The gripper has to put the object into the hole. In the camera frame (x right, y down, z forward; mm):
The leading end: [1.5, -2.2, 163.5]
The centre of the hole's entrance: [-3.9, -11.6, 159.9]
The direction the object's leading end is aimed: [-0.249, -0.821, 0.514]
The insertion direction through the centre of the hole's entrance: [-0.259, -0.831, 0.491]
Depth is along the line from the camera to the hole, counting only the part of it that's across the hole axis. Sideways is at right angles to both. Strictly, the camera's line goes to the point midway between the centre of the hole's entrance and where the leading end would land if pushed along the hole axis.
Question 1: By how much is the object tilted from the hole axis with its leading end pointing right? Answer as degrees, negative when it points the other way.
0

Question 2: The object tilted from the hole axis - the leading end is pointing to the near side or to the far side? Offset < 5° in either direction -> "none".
none

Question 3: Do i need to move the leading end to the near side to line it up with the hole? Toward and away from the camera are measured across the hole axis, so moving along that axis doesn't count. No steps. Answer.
Yes

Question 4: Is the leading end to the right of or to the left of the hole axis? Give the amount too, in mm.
2.3 mm right
